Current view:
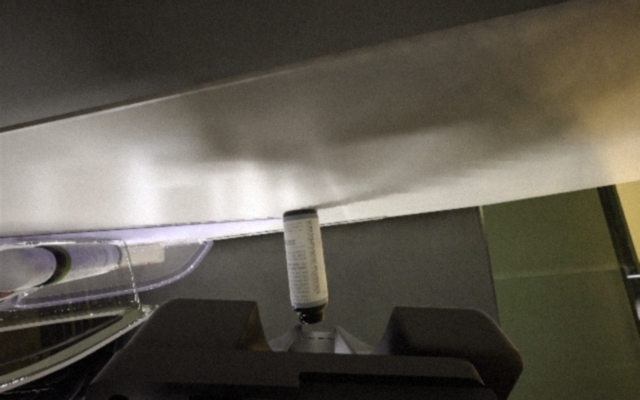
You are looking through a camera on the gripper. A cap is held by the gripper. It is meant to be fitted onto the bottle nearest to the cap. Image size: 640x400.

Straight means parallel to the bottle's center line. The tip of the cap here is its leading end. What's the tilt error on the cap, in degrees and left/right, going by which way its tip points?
10° right

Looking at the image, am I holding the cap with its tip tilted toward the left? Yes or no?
No

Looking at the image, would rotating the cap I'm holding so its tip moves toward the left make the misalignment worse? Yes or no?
No

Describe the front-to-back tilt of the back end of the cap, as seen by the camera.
Leaning toward the camera

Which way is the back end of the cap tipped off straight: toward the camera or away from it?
The back end is tipped toward the camera.

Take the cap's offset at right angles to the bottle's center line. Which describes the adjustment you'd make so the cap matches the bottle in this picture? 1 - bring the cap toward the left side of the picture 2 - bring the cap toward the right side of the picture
1

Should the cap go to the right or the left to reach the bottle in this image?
The left

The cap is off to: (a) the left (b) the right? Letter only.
b
